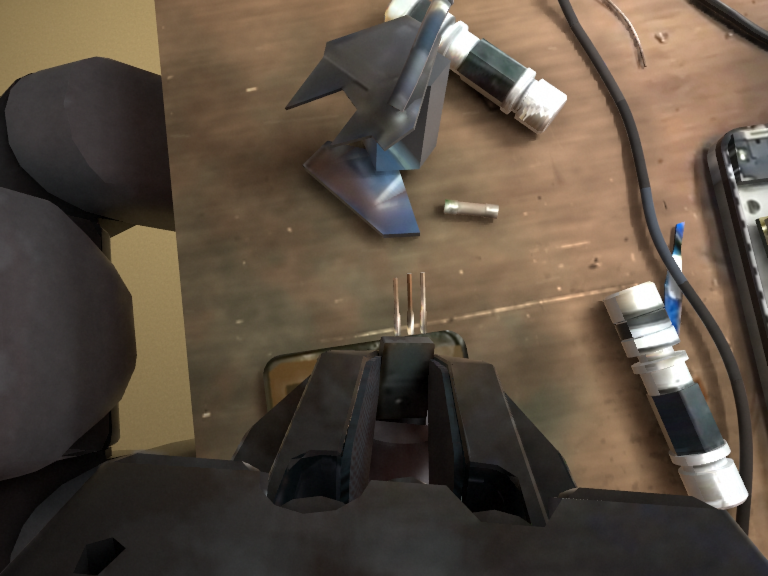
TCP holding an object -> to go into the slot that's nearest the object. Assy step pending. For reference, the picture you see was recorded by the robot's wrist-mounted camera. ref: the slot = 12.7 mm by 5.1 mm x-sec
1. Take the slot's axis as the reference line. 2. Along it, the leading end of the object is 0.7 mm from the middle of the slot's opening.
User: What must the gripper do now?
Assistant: Twist the object 15 deg clockwise, as seen from its rear end. Then slide it straight in.

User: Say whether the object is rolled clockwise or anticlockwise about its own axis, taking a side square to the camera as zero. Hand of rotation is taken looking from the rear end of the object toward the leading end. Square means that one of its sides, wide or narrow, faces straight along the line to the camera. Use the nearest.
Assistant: Anticlockwise

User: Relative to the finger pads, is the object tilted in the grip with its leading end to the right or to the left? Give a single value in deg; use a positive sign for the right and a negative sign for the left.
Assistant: -1

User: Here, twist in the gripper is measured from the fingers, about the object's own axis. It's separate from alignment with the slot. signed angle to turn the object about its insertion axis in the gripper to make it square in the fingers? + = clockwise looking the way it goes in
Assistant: +13°

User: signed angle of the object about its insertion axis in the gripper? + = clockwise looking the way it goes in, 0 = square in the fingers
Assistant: -13°

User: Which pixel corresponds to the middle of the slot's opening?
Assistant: [397, 417]

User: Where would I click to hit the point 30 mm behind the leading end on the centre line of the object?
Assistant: [409, 280]

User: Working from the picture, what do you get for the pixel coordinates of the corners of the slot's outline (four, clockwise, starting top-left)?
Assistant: [369, 409], [425, 414], [426, 425], [367, 419]

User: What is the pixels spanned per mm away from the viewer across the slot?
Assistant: 2.1

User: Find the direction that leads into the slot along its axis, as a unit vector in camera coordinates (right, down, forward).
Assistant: [-0.06, 0.98, 0.20]

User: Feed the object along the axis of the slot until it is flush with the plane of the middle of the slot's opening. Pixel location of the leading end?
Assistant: [398, 416]
